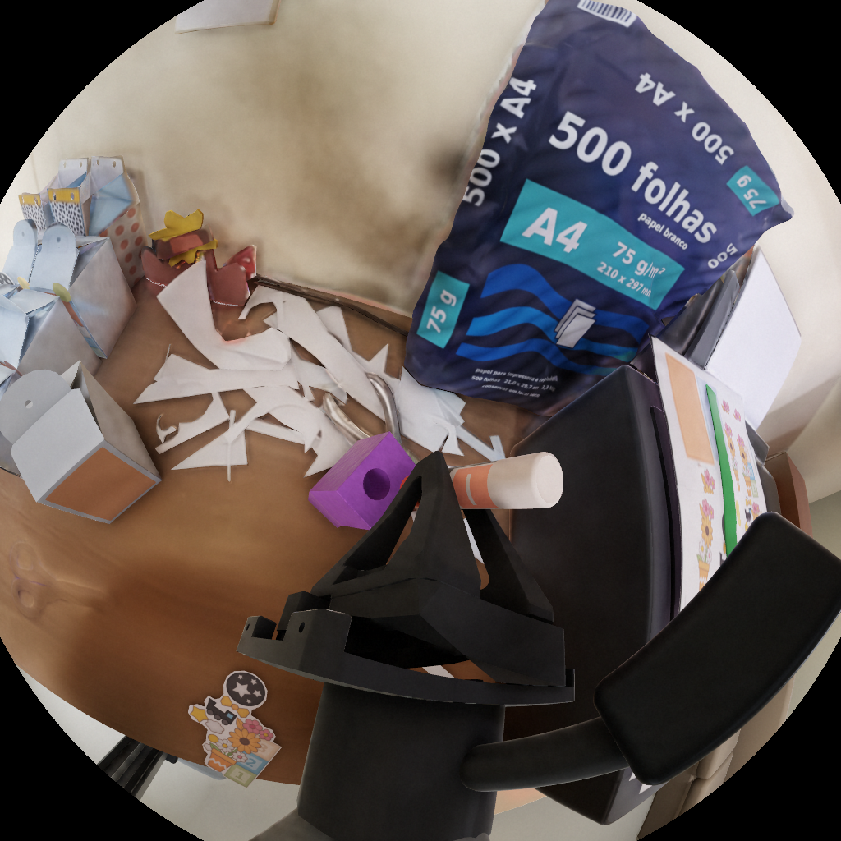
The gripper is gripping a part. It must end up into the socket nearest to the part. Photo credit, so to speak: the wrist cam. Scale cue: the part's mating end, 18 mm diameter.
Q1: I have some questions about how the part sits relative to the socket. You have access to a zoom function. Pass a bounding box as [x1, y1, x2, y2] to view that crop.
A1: [330, 350, 570, 590]
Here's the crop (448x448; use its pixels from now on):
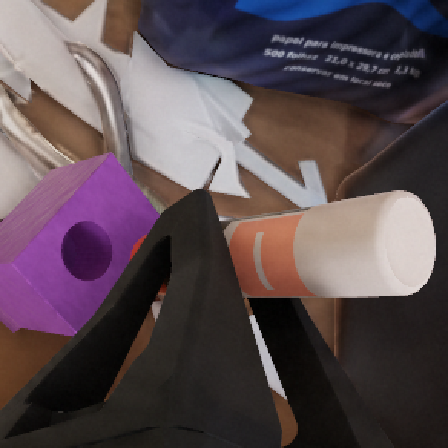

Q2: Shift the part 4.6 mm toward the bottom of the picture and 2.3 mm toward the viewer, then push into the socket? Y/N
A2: No. That move goes the wrong way. Swing the part's rear end 7° away from the viewer, pivoting on its leading end. Shift the part 4.6 mm toward the top of the picture and 2.3 mm toward the viewer. Then slide it straight in.
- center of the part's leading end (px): (154, 263)
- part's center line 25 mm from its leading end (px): (210, 259)
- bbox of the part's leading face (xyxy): [128, 232, 180, 293]
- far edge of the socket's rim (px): (112, 250)
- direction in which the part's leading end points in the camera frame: [-0.55, 0.21, 0.81]
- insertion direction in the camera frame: [-0.64, 0.19, 0.74]
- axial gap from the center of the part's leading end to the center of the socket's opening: 30.1 mm
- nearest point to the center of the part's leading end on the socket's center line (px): (147, 246)
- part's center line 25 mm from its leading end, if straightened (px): (219, 259)
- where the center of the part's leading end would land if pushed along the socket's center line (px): (94, 265)
